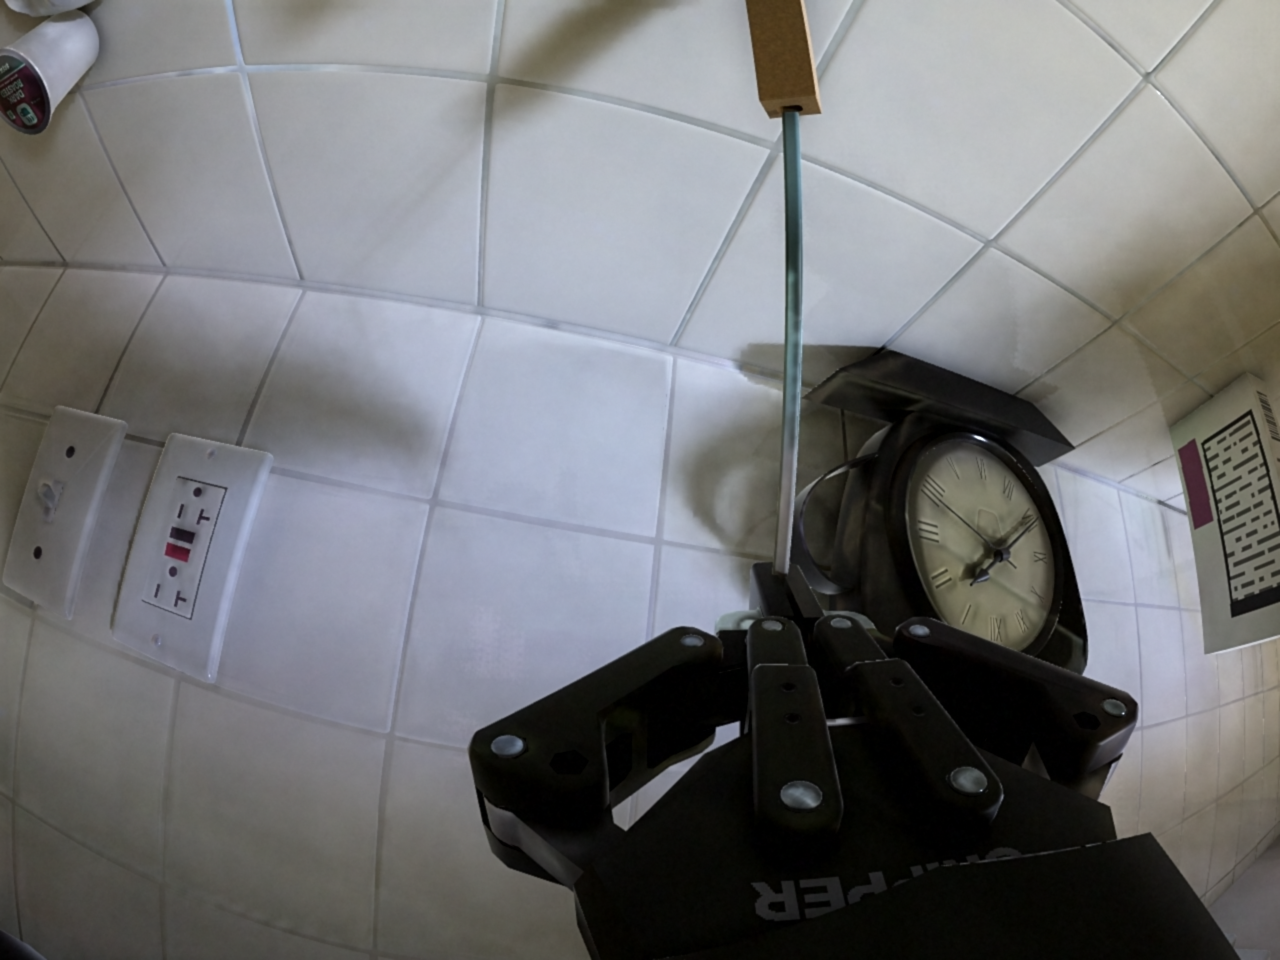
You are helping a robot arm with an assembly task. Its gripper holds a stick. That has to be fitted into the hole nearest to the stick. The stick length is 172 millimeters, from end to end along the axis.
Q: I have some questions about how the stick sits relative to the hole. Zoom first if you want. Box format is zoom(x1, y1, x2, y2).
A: zoom(720, 90, 870, 240)
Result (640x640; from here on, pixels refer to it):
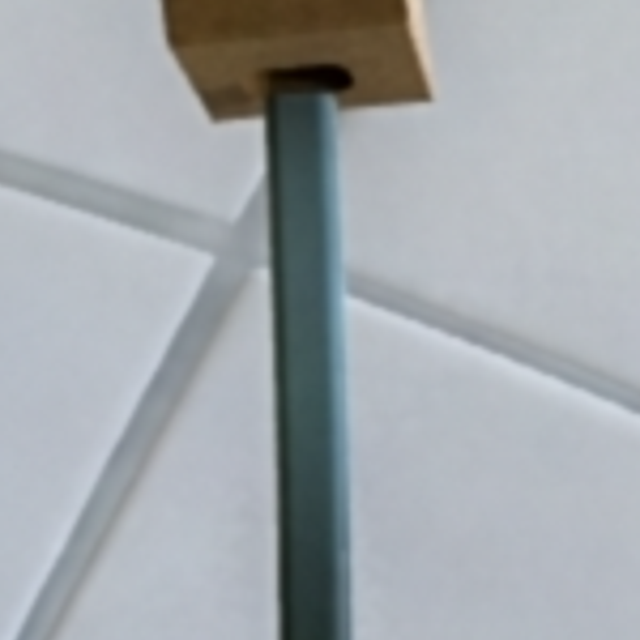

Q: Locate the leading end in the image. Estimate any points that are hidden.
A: (299, 101)

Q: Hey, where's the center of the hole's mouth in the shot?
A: (297, 81)

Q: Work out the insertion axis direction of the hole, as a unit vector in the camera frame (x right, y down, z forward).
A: [-0.06, -0.97, -0.24]

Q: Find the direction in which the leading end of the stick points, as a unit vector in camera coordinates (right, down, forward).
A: [0.00, -0.97, -0.24]

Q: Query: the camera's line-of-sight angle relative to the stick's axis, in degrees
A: 67

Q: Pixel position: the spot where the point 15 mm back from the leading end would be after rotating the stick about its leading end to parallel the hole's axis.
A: (324, 321)

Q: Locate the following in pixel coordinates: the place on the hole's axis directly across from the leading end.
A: (300, 101)

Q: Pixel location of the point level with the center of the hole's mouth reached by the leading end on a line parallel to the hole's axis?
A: (296, 80)

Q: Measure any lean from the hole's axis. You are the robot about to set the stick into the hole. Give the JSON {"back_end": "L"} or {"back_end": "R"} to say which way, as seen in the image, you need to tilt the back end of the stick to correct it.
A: {"back_end": "R"}

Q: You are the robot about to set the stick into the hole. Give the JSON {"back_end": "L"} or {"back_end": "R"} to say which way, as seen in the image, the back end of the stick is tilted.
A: {"back_end": "L"}

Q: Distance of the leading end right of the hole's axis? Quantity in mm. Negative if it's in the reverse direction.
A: 0.0
